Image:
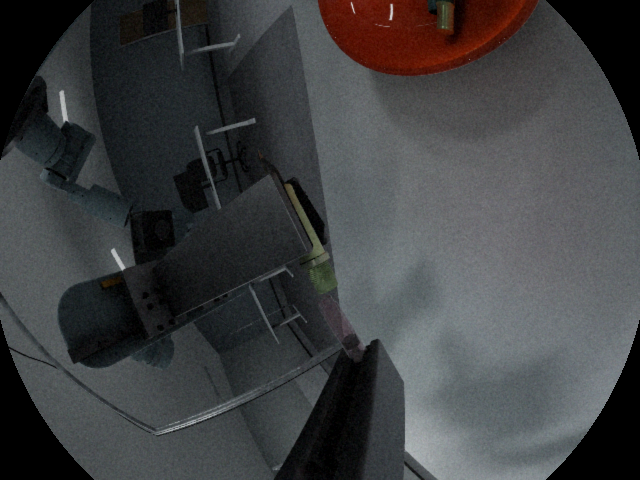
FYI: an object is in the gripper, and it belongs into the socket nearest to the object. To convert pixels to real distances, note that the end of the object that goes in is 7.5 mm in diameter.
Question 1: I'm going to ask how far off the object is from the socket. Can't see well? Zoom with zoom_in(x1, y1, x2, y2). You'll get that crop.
zoom_in(280, 230, 380, 330)
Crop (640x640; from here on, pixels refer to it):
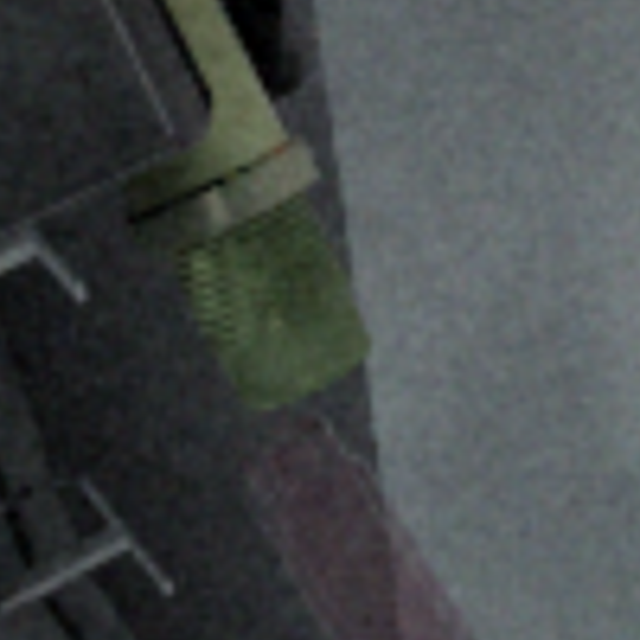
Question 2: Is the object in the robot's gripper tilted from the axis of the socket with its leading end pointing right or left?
left
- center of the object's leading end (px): (281, 440)
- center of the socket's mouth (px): (310, 378)
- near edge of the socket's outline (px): (317, 389)
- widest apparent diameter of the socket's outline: 125 px
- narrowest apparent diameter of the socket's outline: 25 px
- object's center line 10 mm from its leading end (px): (364, 576)
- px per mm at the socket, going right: 17.4
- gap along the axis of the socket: 2.6 mm
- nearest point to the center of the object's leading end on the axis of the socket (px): (329, 417)
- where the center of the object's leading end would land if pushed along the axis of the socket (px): (261, 401)
